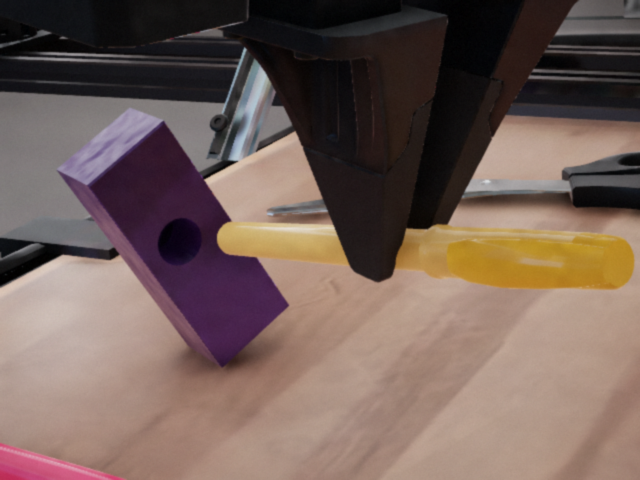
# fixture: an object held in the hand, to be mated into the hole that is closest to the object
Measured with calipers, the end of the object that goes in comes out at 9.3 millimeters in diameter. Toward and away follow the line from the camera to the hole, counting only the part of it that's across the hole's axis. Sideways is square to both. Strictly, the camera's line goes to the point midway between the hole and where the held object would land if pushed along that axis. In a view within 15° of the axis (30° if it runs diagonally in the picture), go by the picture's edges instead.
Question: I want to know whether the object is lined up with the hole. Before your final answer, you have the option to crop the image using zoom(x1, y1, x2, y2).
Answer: zoom(80, 110, 300, 330)
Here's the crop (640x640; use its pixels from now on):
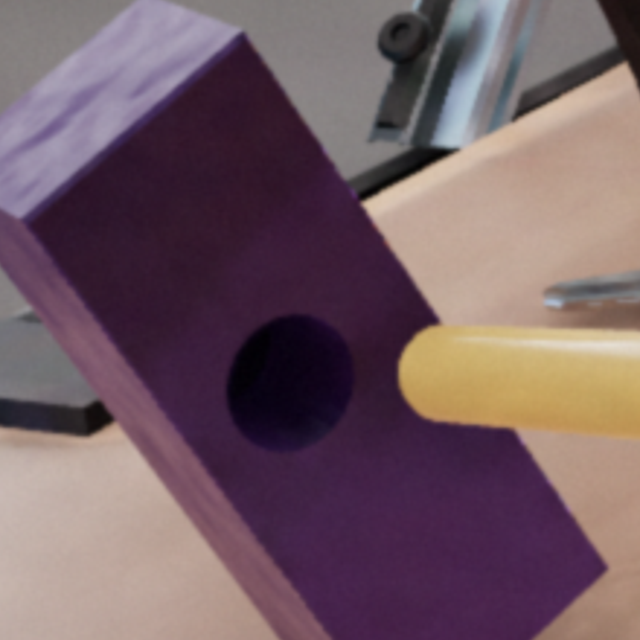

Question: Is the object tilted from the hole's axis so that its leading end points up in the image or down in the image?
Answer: Down

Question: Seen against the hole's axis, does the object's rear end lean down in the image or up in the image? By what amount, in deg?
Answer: Up, 13°

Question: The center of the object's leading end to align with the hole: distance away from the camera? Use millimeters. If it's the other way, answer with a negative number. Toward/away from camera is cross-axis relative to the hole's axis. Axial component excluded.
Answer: -1.8

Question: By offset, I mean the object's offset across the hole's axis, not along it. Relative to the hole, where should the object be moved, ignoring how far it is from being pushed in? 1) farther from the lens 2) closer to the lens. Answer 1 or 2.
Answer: 2
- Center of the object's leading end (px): [431, 372]
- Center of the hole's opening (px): [291, 383]
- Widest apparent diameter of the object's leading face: 96 px
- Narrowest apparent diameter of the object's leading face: 78 px
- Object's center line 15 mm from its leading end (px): [527, 378]
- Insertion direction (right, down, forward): [-0.53, -0.23, 0.81]
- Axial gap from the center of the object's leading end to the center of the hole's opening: 19.1 mm
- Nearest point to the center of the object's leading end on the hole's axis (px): [383, 431]
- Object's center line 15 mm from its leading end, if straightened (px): [511, 410]
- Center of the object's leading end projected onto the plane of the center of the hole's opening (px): [337, 326]
